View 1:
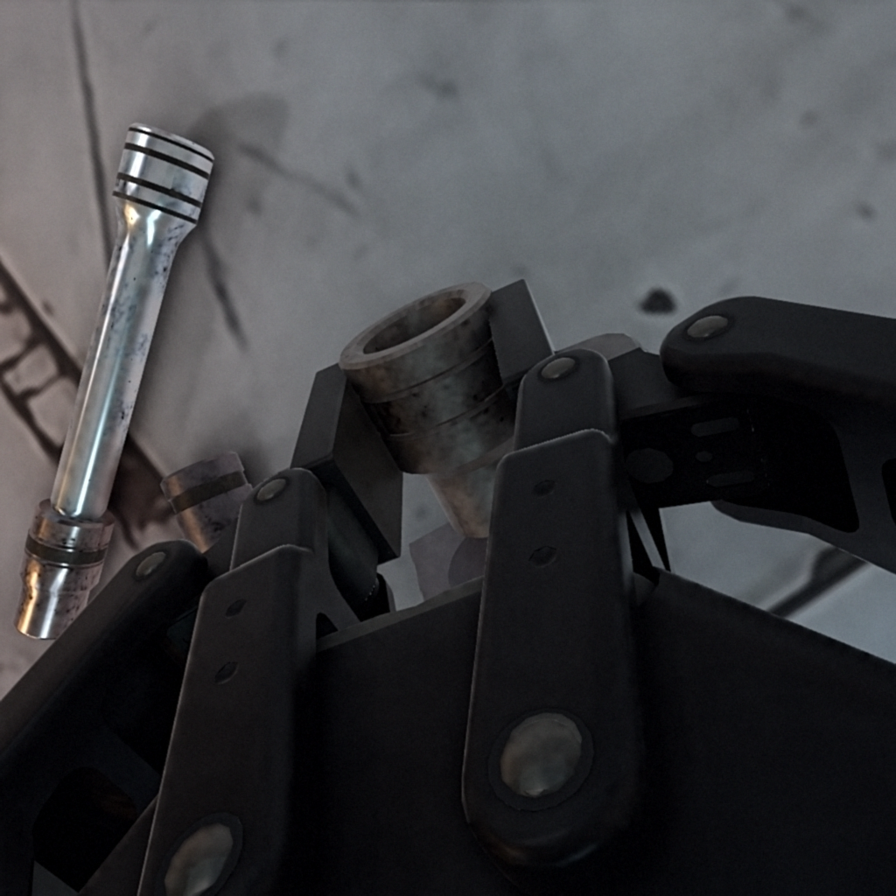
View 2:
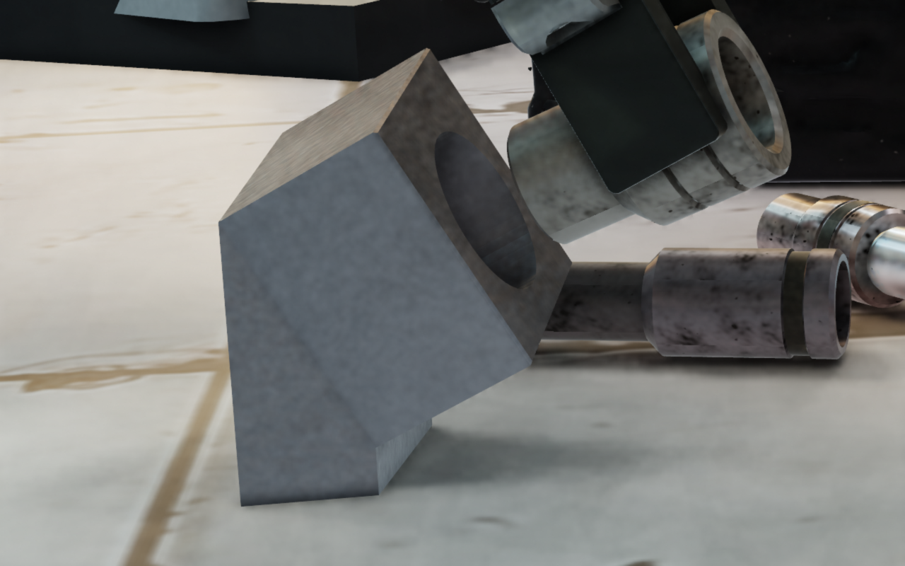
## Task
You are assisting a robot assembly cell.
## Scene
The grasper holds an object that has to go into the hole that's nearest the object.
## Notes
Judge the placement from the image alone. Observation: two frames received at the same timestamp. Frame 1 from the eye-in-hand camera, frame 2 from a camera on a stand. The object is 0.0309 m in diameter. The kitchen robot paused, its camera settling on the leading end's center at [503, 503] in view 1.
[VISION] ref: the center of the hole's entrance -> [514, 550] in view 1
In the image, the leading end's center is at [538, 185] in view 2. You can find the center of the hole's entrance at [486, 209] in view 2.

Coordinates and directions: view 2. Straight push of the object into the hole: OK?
No. Tilt the object's tail end 5 deg up in the image, pivoting on its leading end. Move the object 0.8 mm up in the image and 2.7 mm farther from the camera. Then slide it straight in.
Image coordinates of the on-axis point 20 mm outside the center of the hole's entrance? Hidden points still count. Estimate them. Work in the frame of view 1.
[474, 480]
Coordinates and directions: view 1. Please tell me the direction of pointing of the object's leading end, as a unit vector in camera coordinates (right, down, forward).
[0.43, 0.81, 0.40]
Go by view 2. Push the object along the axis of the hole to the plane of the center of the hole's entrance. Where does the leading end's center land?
[483, 216]
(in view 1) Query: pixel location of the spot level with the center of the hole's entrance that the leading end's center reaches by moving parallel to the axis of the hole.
[526, 544]
